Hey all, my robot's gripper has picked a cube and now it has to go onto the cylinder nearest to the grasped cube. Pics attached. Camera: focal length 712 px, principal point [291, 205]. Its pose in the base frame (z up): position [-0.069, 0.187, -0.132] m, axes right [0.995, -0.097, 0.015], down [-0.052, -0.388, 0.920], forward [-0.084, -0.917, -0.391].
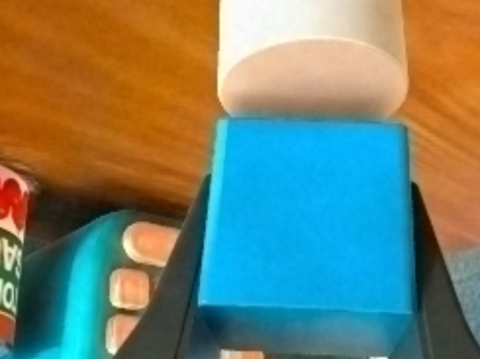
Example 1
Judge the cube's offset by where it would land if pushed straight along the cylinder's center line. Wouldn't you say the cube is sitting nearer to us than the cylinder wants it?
No

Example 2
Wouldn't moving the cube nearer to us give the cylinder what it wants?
Yes

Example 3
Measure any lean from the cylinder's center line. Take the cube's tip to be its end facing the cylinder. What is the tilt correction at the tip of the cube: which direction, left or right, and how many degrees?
Left, 3°

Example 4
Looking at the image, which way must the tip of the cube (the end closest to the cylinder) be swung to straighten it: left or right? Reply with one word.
left

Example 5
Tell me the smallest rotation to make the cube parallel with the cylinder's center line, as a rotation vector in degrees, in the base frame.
[1, 3, 0]

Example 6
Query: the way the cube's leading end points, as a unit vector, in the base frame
[0.06, -0.02, -1.00]

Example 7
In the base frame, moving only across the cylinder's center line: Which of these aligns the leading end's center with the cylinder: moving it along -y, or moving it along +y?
+y

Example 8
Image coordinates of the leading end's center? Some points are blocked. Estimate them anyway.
[310, 163]

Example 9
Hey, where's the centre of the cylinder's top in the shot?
[313, 96]

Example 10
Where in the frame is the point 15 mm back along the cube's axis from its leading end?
[307, 247]

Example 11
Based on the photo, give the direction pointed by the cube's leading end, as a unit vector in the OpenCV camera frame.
[0.04, -0.91, 0.40]

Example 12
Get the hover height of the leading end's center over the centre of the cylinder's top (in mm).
3.9

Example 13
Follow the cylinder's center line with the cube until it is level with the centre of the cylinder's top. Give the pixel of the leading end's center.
[309, 142]

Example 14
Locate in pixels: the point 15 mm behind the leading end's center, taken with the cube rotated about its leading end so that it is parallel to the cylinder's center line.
[312, 247]

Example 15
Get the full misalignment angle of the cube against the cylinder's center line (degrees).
3
